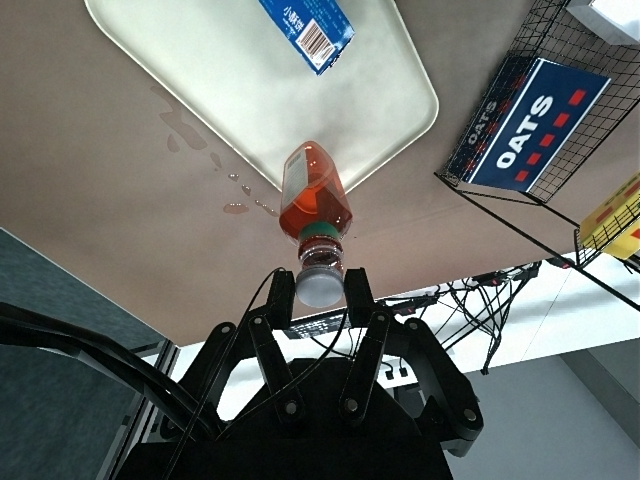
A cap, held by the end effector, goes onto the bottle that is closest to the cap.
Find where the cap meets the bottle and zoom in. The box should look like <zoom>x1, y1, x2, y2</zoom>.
<zoom>280, 230, 380, 330</zoom>
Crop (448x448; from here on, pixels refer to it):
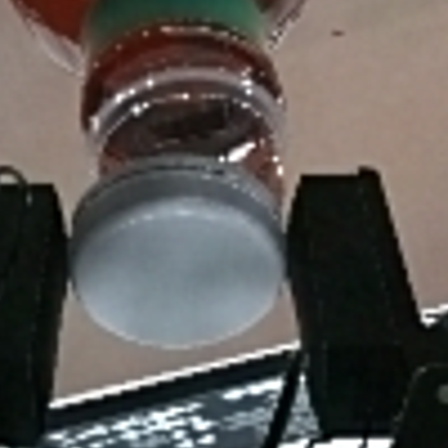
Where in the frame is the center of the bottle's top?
(193, 201)
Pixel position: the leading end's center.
(177, 234)
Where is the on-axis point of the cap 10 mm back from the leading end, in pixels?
(177, 274)
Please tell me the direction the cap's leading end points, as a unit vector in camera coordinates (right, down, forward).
[-0.01, -0.58, 0.81]
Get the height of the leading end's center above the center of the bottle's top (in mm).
6.0 mm
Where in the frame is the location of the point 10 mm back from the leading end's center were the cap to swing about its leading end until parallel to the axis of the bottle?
(181, 277)
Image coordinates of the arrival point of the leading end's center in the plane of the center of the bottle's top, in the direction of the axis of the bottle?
(174, 209)
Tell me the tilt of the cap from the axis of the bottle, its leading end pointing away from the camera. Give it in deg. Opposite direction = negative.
4
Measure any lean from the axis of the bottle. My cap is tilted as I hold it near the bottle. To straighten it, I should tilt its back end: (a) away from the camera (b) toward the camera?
a
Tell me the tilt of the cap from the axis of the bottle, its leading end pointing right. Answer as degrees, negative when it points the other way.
4
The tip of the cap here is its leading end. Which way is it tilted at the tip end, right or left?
right
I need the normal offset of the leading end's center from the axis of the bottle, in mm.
4.1 mm
